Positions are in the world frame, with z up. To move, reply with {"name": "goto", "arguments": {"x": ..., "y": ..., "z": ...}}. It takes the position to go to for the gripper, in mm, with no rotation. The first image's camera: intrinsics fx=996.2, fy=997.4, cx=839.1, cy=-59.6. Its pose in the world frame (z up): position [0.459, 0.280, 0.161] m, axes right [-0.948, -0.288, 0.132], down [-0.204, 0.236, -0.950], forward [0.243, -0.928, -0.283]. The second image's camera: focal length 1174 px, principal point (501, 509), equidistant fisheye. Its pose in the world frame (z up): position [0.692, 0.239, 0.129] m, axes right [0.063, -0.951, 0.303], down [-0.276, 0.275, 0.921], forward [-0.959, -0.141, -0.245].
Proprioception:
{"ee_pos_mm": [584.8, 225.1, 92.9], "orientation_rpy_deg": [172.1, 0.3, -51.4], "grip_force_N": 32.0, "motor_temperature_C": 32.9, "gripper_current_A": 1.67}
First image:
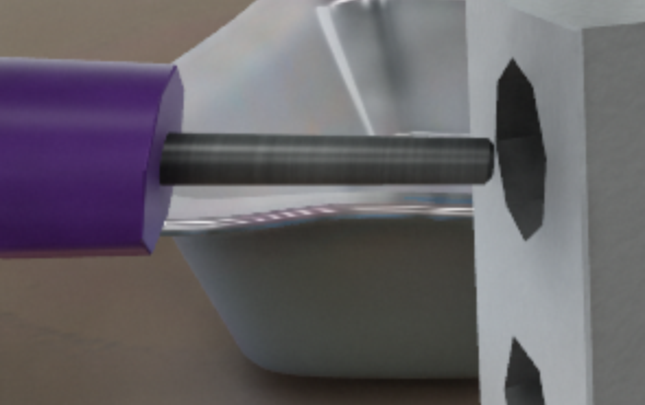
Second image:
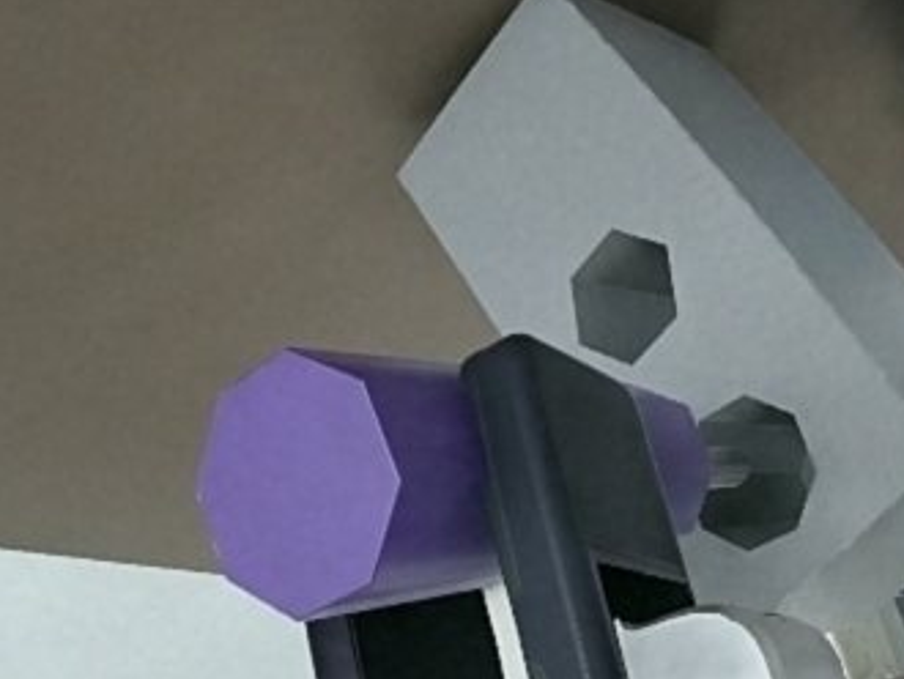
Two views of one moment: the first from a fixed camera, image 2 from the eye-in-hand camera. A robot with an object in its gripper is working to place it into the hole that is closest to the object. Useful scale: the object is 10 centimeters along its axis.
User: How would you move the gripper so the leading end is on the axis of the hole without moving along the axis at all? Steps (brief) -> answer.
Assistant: Now at [584.8, 225.1, 92.9]
Move by [0.1, -0.1, 1.1]
x: 584.8 + 0.1 = 584.9
y: 225.1 - 0.1 = 225.0
z: 92.9 + 1.1 = 94.0
So: {"name": "goto", "arguments": {"x": 584.9, "y": 225.0, "z": 94.0}}

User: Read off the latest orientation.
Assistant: [172.1, 0.3, -51.4]
